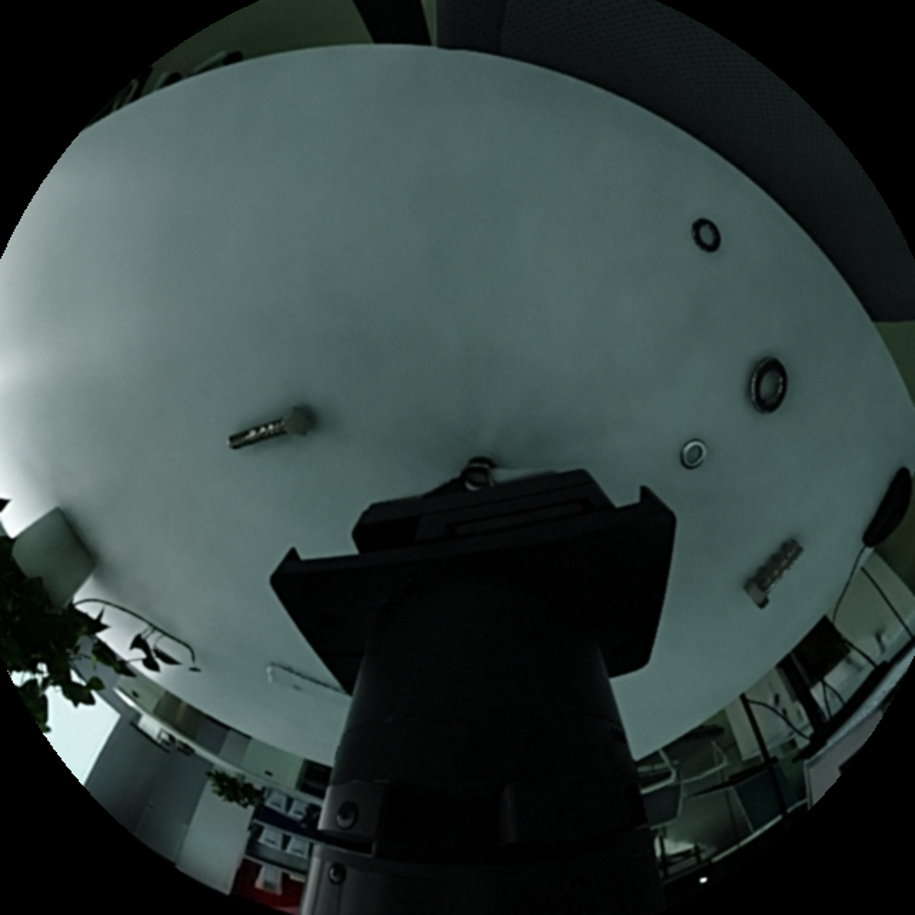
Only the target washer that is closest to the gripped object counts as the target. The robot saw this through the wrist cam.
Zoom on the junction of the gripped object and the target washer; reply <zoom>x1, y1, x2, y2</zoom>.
<zoom>400, 390, 550, 540</zoom>
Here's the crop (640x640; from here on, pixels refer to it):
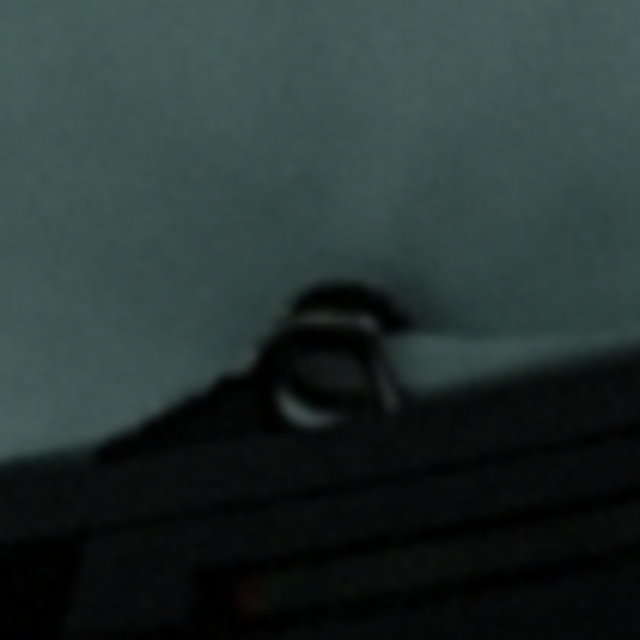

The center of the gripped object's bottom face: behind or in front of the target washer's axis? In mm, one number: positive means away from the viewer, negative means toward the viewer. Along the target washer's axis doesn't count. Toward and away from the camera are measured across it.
-3.1

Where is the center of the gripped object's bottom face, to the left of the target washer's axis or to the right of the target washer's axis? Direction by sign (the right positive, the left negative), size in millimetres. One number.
-2.4

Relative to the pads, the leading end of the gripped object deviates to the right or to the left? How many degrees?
Can't tell exactly from this view: somewhere between 54° left and 30° right. A closer look or another angle would help.

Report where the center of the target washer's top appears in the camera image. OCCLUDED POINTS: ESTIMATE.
(343, 354)

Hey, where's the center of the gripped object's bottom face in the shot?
(322, 387)

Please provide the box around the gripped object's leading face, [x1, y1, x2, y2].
[240, 313, 404, 457]

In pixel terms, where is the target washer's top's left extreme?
(266, 352)

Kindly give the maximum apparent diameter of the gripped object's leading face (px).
164 px

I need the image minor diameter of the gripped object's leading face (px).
144 px

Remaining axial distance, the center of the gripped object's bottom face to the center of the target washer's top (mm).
14.3 mm

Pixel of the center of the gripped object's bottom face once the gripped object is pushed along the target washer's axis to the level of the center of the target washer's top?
(324, 332)
